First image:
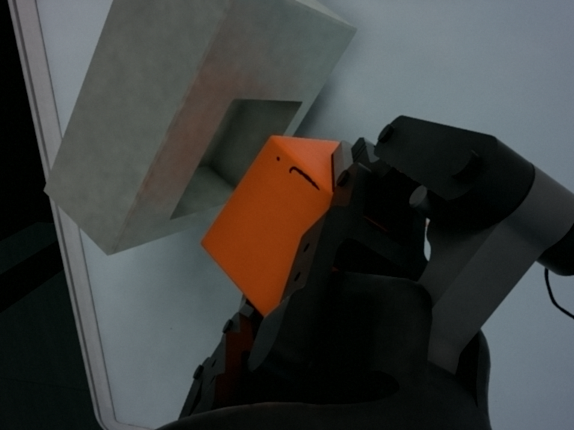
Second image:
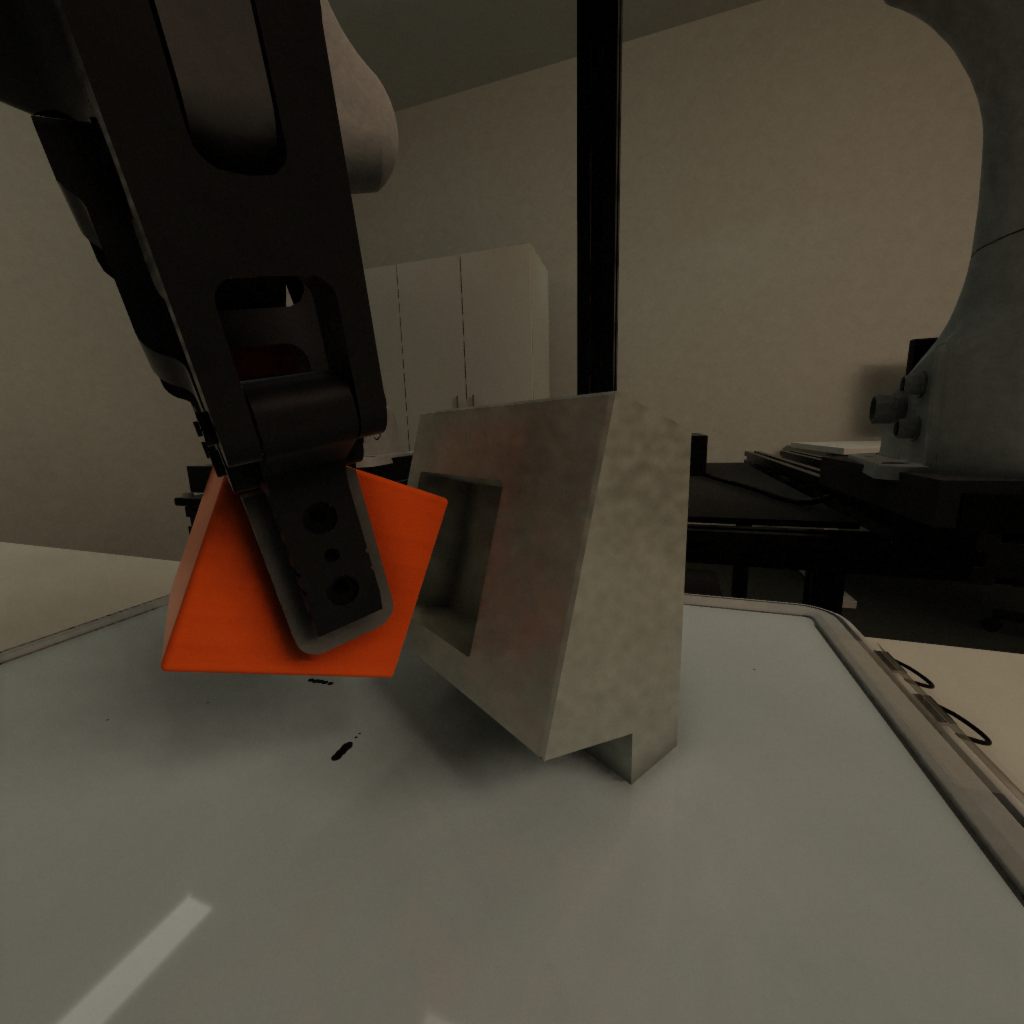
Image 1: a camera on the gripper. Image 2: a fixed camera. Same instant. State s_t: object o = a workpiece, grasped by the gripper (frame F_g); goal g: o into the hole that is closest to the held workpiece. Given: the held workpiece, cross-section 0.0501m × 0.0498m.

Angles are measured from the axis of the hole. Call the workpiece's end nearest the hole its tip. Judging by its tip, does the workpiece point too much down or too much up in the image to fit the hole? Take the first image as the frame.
up

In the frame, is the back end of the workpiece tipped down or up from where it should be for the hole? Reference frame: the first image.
down

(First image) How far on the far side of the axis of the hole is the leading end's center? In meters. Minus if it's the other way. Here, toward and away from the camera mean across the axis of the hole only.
+0.0078

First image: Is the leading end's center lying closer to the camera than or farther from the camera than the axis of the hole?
Farther

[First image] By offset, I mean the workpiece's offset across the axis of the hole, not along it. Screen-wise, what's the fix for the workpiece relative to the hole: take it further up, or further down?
Take it further up on the screen.

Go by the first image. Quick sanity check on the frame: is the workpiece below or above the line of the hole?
Below

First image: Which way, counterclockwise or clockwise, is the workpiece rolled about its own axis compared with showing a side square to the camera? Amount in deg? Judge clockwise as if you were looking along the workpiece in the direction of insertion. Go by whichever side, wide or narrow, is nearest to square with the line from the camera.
Counterclockwise, 24.7 degrees

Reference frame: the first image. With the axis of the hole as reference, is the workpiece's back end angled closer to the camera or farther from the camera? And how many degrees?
Closer, 5.1 degrees

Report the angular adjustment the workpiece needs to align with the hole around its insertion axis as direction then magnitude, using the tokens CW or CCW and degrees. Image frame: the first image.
CCW 2.0

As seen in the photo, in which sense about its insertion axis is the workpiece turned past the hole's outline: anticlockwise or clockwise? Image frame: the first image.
clockwise
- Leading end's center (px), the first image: (271, 188)
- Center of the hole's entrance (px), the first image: (240, 157)
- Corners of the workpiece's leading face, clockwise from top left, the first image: (270, 133), (337, 140), (272, 227), (197, 243)
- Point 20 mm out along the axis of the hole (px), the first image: (278, 189)
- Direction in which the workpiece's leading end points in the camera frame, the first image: [-0.66, -0.67, 0.33]
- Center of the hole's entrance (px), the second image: (441, 551)
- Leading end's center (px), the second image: (388, 565)
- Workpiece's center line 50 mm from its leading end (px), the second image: (198, 528)
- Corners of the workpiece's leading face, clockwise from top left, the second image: (385, 481), (450, 499), (393, 679), (341, 615)
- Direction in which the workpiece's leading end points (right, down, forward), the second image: [0.75, 0.26, 0.61]
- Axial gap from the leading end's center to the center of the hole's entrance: 0.0151 m
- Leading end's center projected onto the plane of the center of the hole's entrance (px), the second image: (431, 568)
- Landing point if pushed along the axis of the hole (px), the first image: (243, 165)

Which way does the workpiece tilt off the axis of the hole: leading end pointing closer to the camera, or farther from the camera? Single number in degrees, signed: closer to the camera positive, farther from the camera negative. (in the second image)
+0.9
